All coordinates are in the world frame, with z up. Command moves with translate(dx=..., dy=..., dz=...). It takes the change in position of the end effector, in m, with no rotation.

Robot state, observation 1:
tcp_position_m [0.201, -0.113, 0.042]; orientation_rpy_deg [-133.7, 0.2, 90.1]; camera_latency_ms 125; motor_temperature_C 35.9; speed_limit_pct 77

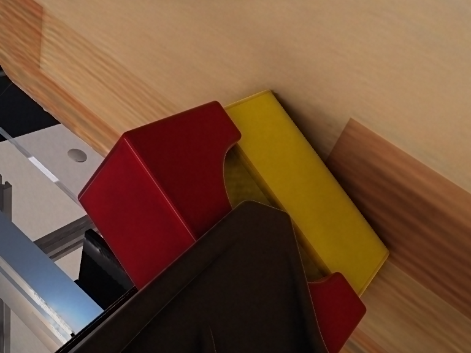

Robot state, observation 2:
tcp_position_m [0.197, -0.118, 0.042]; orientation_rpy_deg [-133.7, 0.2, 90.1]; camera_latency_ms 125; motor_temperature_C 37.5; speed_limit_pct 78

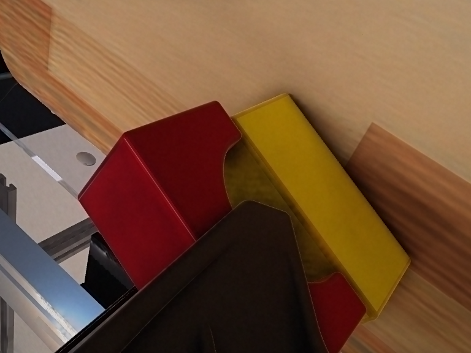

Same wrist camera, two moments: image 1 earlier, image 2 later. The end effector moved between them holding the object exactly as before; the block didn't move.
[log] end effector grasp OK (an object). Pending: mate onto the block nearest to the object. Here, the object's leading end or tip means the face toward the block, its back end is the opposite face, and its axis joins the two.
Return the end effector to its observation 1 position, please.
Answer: translate(dx=0.004, dy=0.005, dz=0.000)
